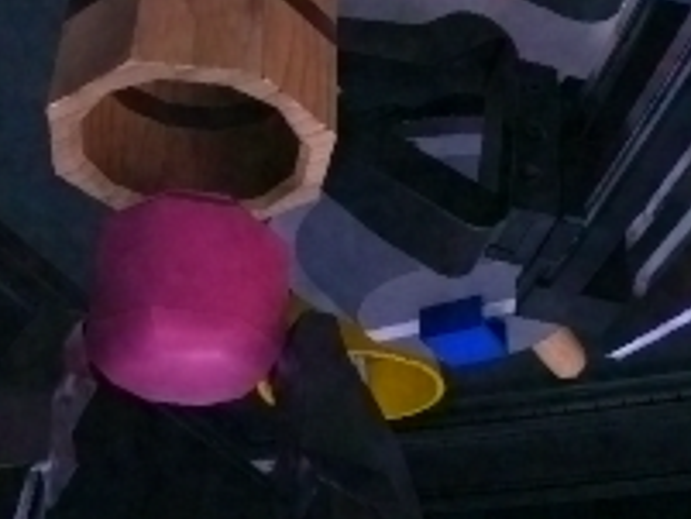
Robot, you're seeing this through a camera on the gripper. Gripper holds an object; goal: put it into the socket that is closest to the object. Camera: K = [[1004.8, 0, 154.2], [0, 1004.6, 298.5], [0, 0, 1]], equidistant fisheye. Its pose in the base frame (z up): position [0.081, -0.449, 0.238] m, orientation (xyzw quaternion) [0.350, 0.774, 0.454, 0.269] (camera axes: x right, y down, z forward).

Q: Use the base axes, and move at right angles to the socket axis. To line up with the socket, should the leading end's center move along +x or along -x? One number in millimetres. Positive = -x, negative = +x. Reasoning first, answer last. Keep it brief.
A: Move right ≈ -1.8 mm, along [-0.60, 0.80, 0.00]
Move farther from the camera ≈ -2.4 mm, along [0.80, 0.60, 0.00]
x: -1.8 × -0.6 + -2.4 × 0.8 = -0.8 mm
Answer: 0.8

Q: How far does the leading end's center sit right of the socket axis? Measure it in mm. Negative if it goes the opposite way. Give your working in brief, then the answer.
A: Leading end at (193, 223), socket at (187, 155)
Gap along the axis ≈ 10.3 mm
Pushed straight in, it lands at (199, 165)
Its miss has a component of 12.2 px right
Scale that way ≈ 6.59 px/mm
Offset = 12.2 / 6.59 = 1.9 mm
Answer: 1.9

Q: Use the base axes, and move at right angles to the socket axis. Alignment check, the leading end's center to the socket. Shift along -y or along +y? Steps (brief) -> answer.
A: Move right ≈ -1.8 mm, along [-0.60, 0.80, 0.00]
Move farther from the camera ≈ -2.4 mm, along [0.80, 0.60, 0.00]
y: -1.8 × 0.8 + -2.4 × 0.6 = -2.9 mm
Answer: -y

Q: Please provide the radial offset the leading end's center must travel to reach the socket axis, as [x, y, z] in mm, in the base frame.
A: [-0.8, -2.9, 0.0]

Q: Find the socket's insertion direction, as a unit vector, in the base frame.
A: [0.00, 0.00, -1.00]

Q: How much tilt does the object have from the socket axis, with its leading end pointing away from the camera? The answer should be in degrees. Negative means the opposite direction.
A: -1

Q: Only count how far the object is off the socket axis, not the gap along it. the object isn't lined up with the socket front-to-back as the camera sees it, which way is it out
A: back, away from the camera

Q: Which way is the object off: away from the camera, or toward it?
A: away

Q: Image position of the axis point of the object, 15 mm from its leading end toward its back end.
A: (185, 315)

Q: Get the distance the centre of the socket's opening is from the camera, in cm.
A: 15.2 cm

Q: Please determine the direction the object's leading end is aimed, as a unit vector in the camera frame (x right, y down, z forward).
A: [0.10, -0.90, 0.43]

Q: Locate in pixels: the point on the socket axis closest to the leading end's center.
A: (182, 213)

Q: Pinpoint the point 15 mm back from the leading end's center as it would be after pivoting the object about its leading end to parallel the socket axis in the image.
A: (185, 314)
